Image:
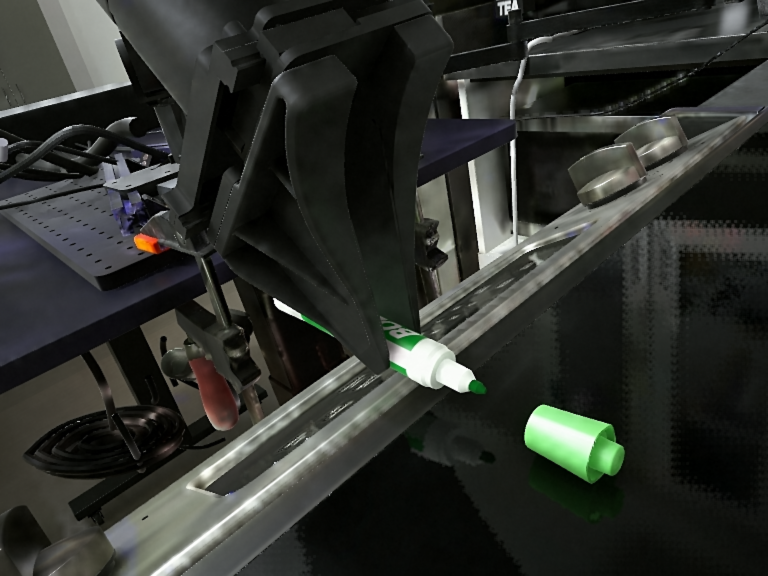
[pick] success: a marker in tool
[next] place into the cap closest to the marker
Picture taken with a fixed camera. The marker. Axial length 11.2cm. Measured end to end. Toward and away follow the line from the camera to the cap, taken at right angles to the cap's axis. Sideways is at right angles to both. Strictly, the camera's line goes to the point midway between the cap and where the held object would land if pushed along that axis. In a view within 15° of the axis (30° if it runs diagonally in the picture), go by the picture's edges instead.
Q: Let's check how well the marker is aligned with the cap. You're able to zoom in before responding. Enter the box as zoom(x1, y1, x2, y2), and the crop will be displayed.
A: zoom(410, 280, 610, 480)
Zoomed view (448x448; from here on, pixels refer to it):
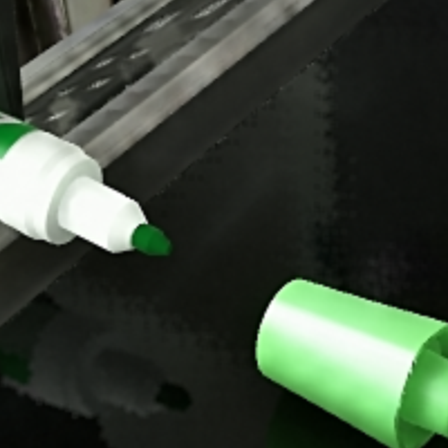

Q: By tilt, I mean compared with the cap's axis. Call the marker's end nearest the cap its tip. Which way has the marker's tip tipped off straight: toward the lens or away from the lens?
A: Away from the lens, by 8°.

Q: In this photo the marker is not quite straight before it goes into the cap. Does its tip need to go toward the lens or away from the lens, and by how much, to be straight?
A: Toward the lens, 8°

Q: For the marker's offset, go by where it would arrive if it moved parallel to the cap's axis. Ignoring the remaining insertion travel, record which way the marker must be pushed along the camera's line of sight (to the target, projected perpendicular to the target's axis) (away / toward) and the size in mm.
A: Away, 6.3 mm

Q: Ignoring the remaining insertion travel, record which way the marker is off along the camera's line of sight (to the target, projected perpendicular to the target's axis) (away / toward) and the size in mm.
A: Toward, 6.3 mm
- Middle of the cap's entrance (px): (285, 328)
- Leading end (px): (169, 250)
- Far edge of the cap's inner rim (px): (304, 335)
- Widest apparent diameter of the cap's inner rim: 93 px
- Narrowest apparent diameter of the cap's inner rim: 42 px
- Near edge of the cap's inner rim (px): (264, 319)
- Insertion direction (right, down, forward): [0.68, 0.20, -0.70]
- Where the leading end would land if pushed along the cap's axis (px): (277, 294)
